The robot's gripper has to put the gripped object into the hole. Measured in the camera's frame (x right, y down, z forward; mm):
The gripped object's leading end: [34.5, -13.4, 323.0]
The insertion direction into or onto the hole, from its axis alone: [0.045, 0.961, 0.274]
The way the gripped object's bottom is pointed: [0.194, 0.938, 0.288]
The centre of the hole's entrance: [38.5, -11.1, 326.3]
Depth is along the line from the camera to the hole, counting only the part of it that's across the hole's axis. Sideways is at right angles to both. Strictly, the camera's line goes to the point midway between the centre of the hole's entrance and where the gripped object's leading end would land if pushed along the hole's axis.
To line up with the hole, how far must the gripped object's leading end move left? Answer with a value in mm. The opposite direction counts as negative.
-4
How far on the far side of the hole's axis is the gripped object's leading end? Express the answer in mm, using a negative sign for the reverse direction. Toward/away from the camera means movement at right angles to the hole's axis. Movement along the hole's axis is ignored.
-3
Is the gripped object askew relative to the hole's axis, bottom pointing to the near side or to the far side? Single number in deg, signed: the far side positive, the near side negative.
2
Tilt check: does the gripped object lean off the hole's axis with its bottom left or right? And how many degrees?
8 degrees right
